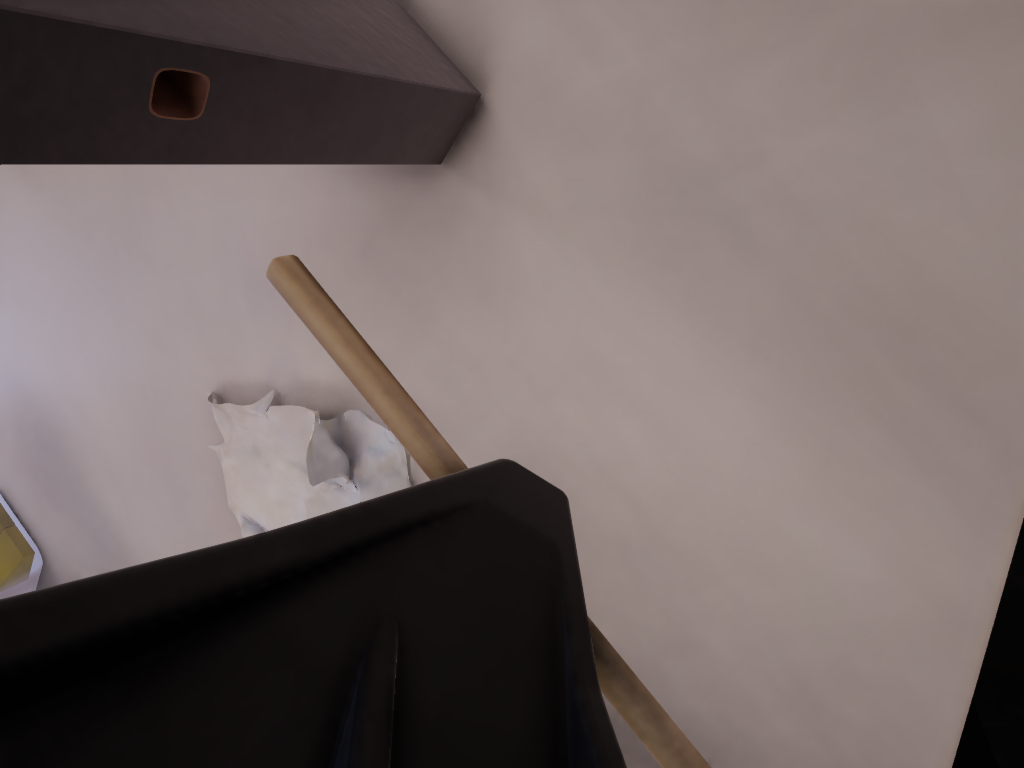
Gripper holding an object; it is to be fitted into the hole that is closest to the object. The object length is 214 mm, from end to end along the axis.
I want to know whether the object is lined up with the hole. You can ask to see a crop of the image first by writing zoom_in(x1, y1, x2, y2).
zoom_in(70, 0, 480, 410)
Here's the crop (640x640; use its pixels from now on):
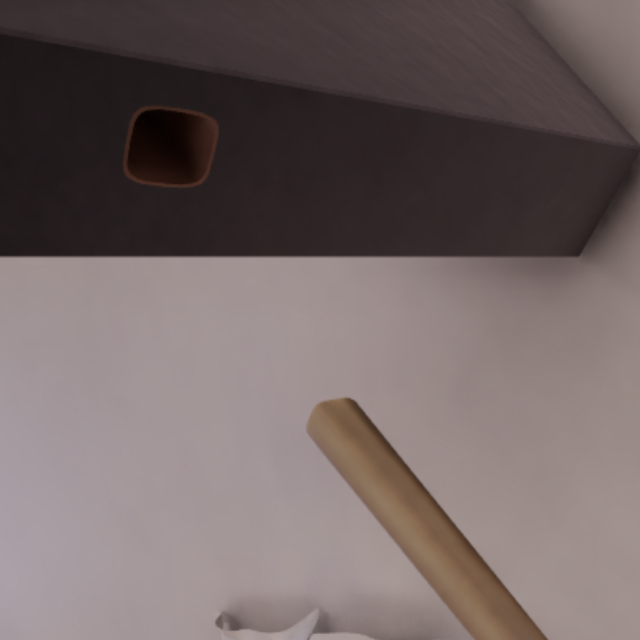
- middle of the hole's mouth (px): (171, 148)
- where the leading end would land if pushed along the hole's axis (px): (132, 169)
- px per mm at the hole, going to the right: 10.8
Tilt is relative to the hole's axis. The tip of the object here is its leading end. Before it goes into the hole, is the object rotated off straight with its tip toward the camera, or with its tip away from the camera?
It's rotated with its tip toward the camera.
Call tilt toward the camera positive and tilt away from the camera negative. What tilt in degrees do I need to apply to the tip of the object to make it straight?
-2°
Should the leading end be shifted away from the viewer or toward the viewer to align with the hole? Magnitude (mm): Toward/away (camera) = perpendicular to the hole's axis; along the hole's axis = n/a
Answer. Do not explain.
0 mm
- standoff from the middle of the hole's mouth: 31 mm
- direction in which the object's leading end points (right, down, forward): [-0.64, -0.77, 0.07]
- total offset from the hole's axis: 4 mm
